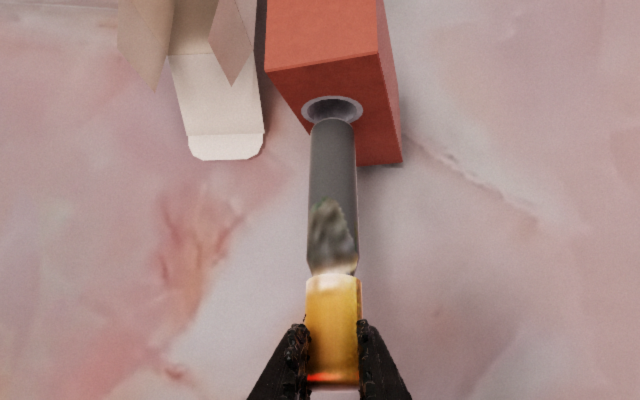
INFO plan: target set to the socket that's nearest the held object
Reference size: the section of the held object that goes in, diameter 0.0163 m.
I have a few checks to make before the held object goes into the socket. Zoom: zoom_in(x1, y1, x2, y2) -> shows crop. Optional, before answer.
zoom_in(200, 70, 450, 320)
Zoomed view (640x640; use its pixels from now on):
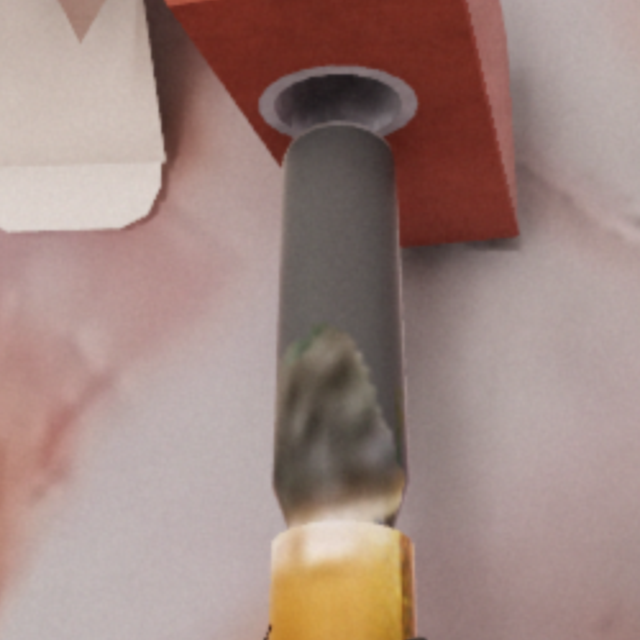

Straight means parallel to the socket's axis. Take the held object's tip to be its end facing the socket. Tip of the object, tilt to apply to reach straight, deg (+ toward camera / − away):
16°

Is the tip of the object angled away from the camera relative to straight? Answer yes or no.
yes
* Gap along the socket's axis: 3.7 mm
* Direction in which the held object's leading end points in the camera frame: [0.02, -0.84, 0.54]

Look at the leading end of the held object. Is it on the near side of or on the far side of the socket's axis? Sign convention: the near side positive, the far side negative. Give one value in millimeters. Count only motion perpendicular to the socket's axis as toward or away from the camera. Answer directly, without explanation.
-8.4

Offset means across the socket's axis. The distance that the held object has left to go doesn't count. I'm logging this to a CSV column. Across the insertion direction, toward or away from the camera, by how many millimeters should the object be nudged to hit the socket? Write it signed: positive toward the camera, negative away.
8.4
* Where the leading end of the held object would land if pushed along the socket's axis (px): [338, 135]
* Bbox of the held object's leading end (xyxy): [283, 119, 394, 194]

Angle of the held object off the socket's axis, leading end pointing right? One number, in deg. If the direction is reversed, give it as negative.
0

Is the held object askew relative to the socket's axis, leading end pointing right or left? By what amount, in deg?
0 deg
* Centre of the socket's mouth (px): [338, 107]
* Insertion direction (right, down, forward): [0.00, -0.96, 0.28]
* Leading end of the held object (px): [338, 158]
